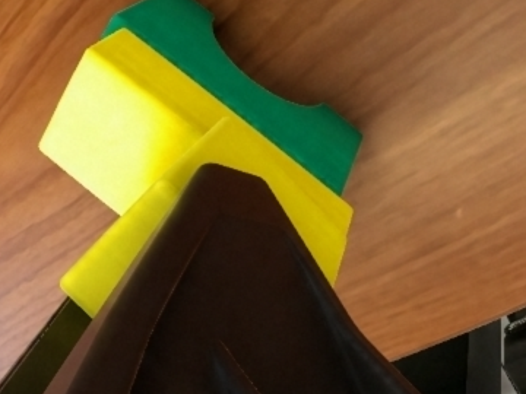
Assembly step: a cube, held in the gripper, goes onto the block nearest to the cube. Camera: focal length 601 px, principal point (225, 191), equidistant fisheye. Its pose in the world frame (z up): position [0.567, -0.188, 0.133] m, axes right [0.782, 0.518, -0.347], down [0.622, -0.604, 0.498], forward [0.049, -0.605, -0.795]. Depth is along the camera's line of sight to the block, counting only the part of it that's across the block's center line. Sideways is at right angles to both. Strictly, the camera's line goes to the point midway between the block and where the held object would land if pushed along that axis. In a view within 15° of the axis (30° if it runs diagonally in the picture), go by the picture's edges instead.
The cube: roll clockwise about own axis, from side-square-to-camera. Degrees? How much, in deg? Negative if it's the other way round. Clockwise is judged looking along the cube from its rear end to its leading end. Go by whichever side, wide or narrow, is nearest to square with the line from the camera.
15
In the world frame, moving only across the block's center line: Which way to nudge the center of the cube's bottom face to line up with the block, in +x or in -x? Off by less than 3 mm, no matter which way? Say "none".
-x
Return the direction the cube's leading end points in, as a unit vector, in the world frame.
[0.03, -0.09, -1.00]
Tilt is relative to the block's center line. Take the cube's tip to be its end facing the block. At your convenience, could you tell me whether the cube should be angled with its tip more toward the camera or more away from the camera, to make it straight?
Toward
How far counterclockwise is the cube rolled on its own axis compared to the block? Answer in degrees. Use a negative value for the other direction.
-7
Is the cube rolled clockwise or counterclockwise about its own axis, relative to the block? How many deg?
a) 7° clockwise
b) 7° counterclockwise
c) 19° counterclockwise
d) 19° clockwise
a
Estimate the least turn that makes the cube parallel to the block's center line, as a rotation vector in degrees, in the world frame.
[5, 2, 0]
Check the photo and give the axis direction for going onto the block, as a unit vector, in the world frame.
[0.00, 0.00, -1.00]
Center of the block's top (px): (176, 196)
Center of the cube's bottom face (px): (236, 221)
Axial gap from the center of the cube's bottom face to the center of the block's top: 3.7 mm
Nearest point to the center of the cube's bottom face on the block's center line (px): (168, 206)
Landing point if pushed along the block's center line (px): (243, 210)
